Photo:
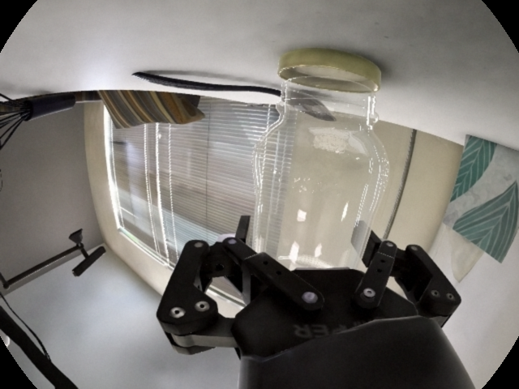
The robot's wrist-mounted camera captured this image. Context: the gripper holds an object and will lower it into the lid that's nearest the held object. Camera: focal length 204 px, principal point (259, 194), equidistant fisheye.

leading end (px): (328, 89)
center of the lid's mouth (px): (328, 81)
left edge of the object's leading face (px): (282, 85)
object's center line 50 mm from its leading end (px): (321, 166)
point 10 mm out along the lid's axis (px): (327, 96)
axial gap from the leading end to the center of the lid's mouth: 5.9 mm
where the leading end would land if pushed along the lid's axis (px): (329, 80)
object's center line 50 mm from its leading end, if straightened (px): (318, 165)

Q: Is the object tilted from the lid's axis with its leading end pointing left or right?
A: left

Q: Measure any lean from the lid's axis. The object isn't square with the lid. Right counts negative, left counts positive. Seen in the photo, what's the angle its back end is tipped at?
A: -2°

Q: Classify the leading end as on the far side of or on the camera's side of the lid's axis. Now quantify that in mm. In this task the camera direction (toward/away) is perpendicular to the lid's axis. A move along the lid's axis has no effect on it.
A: Can't tell exactly from this view: somewhere between 13.0 mm to the camera's side and 0.0 mm. I'd look again from closer, or from another side.

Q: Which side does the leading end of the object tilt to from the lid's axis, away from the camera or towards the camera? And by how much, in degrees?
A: away, 3 deg

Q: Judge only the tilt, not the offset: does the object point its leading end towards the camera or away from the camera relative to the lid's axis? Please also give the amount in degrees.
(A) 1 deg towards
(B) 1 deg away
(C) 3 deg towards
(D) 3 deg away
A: D

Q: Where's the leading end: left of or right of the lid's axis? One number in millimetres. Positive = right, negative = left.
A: +0.4
